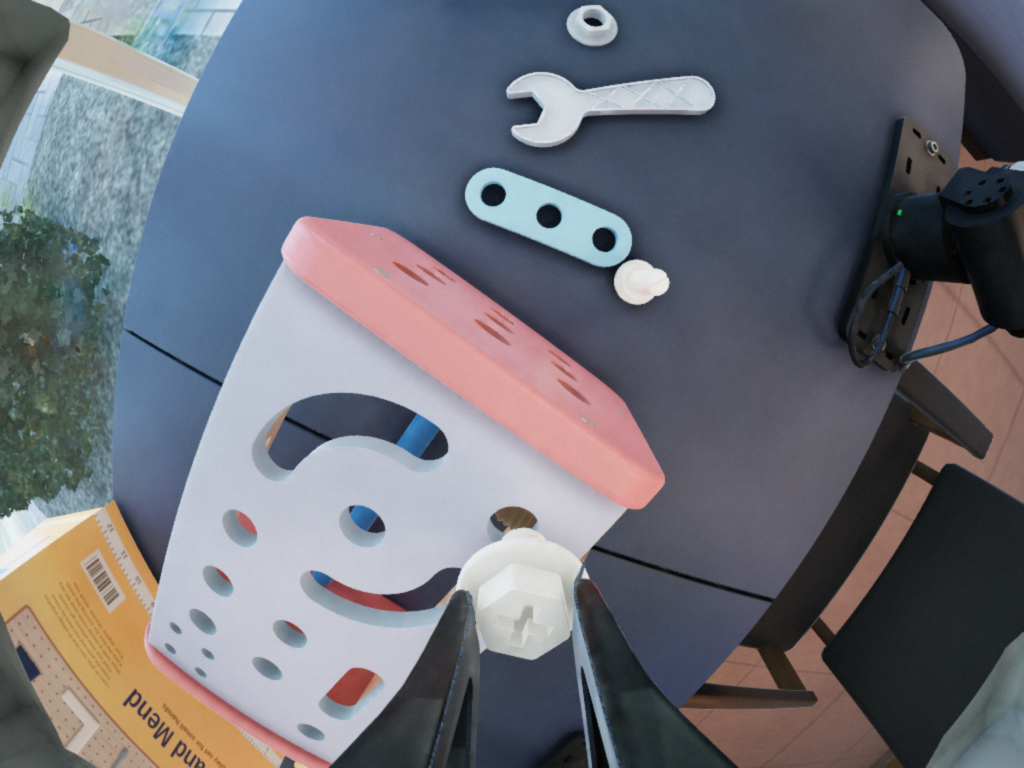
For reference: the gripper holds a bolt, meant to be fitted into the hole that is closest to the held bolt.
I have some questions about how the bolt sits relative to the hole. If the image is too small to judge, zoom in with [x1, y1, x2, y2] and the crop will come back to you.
[410, 440, 620, 650]
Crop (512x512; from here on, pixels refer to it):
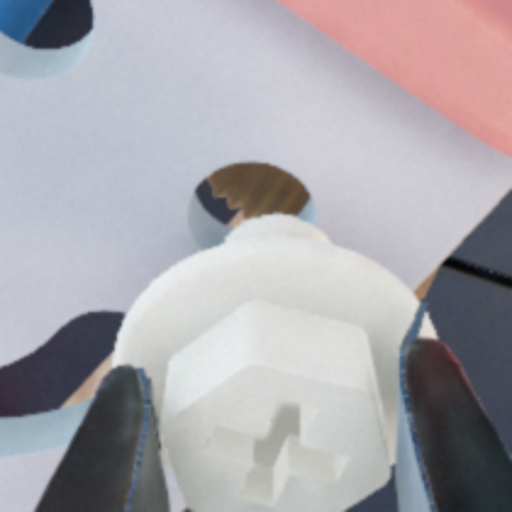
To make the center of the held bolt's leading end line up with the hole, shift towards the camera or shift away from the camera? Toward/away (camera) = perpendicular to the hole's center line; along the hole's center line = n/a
Towards
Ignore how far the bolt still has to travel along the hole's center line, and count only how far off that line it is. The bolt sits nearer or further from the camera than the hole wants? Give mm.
Further, 4.4 mm.
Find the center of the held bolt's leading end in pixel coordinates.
(274, 255)
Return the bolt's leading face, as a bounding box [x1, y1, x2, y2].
[221, 209, 327, 300]
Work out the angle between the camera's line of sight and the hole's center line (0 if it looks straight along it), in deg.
31 deg
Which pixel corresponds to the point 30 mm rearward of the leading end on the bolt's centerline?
(273, 405)
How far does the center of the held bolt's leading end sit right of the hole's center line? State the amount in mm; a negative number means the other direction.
2.9
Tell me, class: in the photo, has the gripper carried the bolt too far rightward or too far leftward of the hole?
It has carried it too far rightward.
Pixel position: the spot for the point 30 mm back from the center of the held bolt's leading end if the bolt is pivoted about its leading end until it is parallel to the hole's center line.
(269, 418)
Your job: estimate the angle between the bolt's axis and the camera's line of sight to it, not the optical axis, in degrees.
30 deg
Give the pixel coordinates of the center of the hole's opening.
(251, 217)
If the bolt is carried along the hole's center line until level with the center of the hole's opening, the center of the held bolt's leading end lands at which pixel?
(274, 249)
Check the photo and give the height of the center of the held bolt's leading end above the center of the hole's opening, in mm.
1.6 mm
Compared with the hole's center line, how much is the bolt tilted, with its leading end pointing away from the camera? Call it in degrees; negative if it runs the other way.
3
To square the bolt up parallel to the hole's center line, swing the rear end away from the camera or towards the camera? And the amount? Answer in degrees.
Away, 3 deg
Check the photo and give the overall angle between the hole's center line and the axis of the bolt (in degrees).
3 deg
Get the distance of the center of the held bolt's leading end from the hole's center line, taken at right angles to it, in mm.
5.3 mm
